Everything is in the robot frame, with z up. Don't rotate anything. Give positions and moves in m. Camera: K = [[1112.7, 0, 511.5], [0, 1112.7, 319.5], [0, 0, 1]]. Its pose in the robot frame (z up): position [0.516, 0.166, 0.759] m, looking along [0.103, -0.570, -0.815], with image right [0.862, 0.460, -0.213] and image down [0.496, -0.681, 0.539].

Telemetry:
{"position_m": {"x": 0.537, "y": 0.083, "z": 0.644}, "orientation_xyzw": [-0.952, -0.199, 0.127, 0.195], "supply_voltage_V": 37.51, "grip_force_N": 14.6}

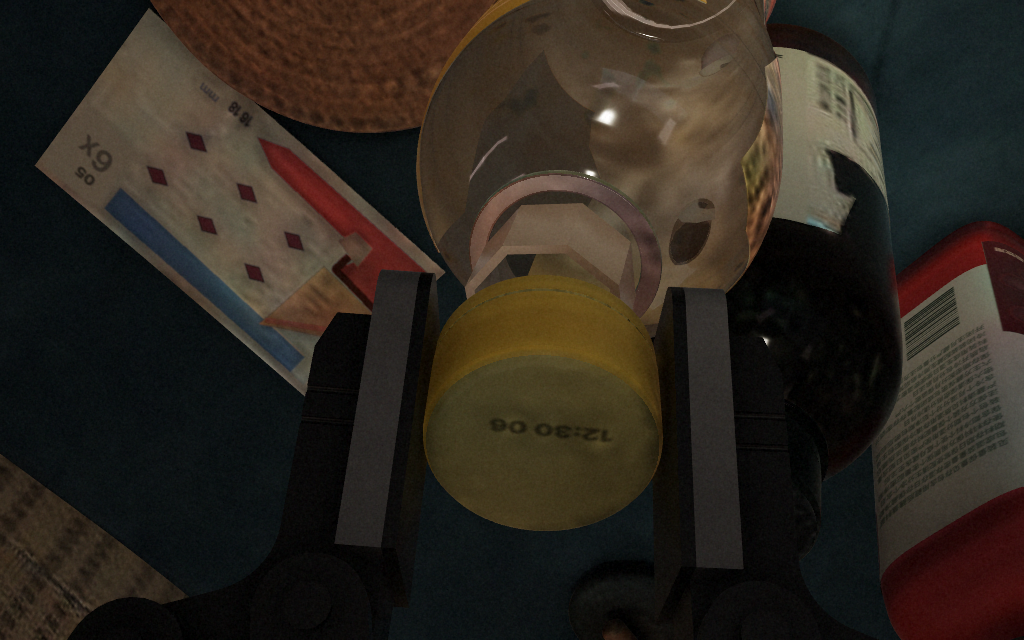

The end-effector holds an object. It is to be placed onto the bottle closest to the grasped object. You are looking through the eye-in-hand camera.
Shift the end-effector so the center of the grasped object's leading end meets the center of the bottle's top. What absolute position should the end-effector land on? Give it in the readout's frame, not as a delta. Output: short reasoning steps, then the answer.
Now at {"x": 0.537, "y": 0.083, "z": 0.644}
Move by {"x": -0.002, "y": -0.003, "z": -0.015}
x: 0.537 - 0.002 = 0.535
y: 0.083 - 0.003 = 0.080
z: 0.644 - 0.015 = 0.629
=> {"x": 0.535, "y": 0.080, "z": 0.629}
